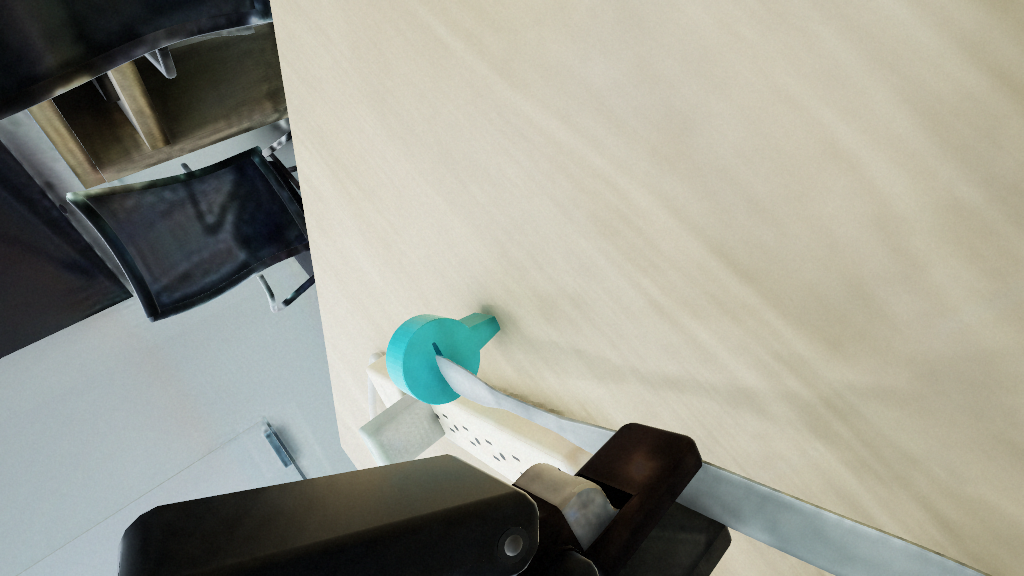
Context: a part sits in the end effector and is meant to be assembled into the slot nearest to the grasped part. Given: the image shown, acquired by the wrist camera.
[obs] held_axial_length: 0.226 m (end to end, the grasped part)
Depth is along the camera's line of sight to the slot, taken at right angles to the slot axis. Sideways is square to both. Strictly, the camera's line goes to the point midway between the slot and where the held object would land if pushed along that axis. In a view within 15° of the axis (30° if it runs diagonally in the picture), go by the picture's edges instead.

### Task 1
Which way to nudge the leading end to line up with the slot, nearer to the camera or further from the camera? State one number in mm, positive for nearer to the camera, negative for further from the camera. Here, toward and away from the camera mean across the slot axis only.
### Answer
-0.3
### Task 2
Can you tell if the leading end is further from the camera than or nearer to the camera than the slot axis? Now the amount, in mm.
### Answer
Nearer, 0.3 mm
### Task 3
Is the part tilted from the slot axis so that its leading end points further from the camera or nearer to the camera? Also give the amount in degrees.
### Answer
Further, 4 degrees
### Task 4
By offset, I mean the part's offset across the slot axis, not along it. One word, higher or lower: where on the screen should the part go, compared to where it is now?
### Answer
higher
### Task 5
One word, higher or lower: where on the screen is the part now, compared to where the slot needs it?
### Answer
lower
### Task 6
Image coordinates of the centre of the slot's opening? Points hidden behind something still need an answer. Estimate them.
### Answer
x=443, y=361
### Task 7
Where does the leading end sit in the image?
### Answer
x=442, y=371
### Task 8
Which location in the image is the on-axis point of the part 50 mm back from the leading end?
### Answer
x=489, y=391
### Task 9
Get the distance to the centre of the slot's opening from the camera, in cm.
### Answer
27.0 cm
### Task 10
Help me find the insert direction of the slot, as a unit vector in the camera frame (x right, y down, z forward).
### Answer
[-0.56, -0.05, 0.82]
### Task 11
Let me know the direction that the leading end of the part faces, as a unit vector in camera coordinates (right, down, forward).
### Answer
[-0.51, -0.03, 0.86]
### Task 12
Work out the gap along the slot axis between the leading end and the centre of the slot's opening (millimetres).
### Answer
3.0 mm
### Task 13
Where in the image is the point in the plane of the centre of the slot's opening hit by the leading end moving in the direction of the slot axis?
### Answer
x=439, y=370
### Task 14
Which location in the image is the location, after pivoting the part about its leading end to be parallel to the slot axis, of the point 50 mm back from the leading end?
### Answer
x=495, y=392
